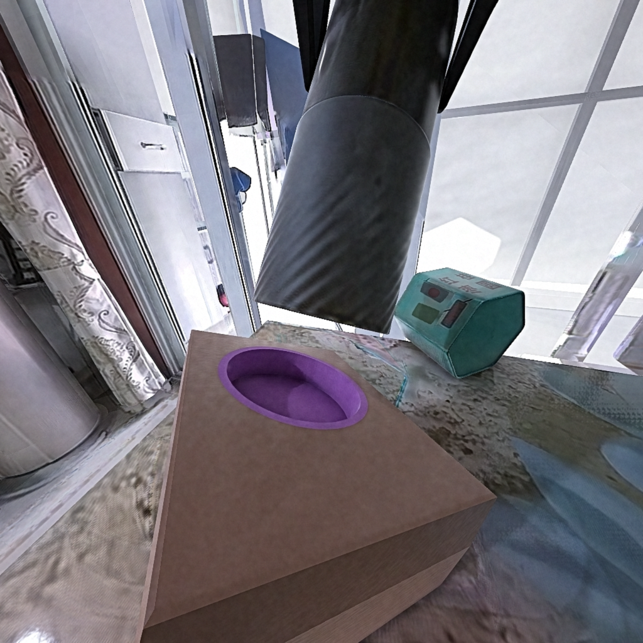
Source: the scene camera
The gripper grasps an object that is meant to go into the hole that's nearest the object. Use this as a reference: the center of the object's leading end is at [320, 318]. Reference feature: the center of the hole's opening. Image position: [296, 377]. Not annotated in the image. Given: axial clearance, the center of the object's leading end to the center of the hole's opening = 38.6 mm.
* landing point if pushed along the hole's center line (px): [301, 376]

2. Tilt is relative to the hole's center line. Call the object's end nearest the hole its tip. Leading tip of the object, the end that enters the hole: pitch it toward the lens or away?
Away
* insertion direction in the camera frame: [-0.31, 0.93, 0.18]

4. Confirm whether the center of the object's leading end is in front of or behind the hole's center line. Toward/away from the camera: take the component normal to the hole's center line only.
behind

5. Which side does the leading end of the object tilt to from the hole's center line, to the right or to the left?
right

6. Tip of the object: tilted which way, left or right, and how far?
4° to the right
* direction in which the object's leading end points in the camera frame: [-0.24, 0.97, 0.02]

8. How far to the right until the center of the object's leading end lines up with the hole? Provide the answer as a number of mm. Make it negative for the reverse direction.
-2.5
